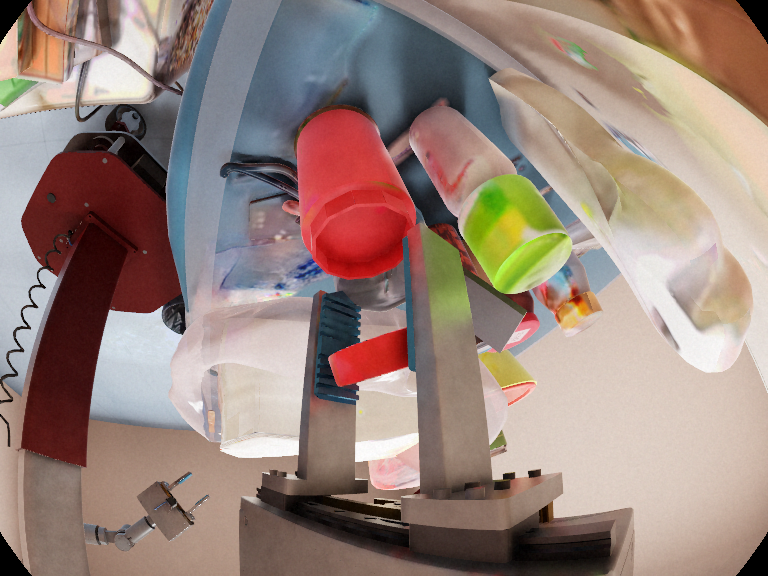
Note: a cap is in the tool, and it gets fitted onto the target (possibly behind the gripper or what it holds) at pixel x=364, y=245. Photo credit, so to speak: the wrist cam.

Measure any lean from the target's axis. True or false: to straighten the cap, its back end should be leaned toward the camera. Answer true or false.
true

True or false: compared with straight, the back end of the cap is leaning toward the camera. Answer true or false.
false

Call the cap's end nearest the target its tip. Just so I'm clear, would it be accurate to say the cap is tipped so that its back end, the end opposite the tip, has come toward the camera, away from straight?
No

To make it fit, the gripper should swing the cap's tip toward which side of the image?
Right

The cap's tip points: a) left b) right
a

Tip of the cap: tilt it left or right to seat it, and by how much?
Right by 3°

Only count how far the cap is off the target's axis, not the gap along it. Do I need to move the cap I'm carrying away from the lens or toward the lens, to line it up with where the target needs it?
I need to move it toward the lens.

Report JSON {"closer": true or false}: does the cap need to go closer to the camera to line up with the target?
{"closer": true}

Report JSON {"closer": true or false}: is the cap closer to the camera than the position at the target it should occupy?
{"closer": false}
